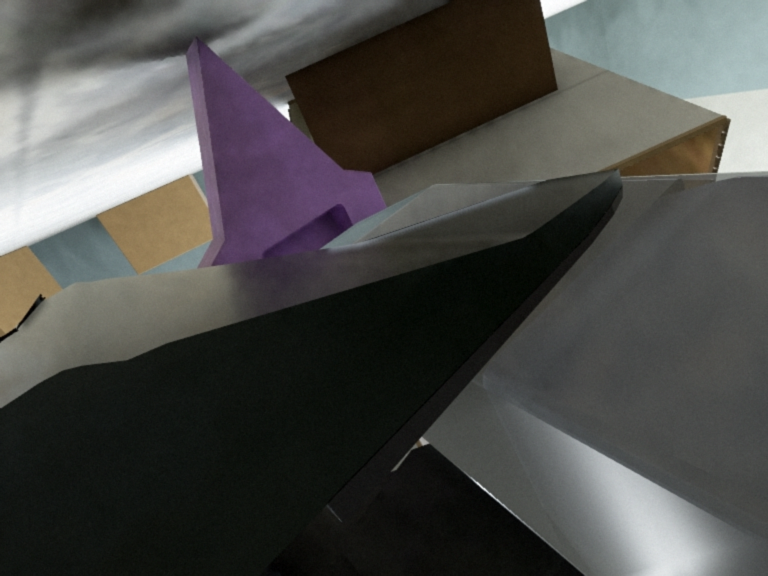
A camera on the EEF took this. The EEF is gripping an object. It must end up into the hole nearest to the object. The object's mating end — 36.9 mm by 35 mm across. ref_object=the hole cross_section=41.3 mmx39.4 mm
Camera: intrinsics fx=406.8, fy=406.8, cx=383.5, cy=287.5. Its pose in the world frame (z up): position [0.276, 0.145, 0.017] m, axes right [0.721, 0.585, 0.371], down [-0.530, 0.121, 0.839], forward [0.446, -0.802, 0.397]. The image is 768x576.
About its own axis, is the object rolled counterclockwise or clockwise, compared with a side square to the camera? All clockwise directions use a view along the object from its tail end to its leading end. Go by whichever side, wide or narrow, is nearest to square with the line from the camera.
Clockwise
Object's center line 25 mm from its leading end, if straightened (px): (385, 279)
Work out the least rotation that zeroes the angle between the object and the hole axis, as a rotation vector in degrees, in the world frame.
[-1, 0, -6]
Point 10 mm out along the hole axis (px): (337, 269)
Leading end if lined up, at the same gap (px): (344, 270)
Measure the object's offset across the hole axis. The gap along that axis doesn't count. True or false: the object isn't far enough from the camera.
False
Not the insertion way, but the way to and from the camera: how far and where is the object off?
1.8 mm too far from the camera
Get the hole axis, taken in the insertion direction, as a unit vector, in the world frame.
[0.00, -1.00, 0.00]
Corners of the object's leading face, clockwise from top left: (295, 265), (360, 219), (392, 279), (335, 325)
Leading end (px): (347, 272)
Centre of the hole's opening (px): (325, 267)
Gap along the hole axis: 15.2 mm
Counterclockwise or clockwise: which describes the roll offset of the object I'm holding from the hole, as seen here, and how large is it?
Counterclockwise, 3°.
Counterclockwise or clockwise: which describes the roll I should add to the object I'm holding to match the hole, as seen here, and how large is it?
Clockwise, 3°.
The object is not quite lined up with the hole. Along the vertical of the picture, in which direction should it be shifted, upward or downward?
Upward
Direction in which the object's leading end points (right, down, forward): [-0.51, -0.19, 0.84]
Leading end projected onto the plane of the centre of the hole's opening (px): (329, 269)
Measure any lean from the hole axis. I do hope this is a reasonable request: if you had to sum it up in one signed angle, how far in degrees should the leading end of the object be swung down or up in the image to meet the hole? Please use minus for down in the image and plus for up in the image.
-5°
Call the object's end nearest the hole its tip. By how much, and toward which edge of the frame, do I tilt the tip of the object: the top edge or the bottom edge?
5° toward the bottom edge
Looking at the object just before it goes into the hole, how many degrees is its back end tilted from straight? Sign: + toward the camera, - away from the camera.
+4°
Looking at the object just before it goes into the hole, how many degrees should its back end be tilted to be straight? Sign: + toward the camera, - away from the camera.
-4°
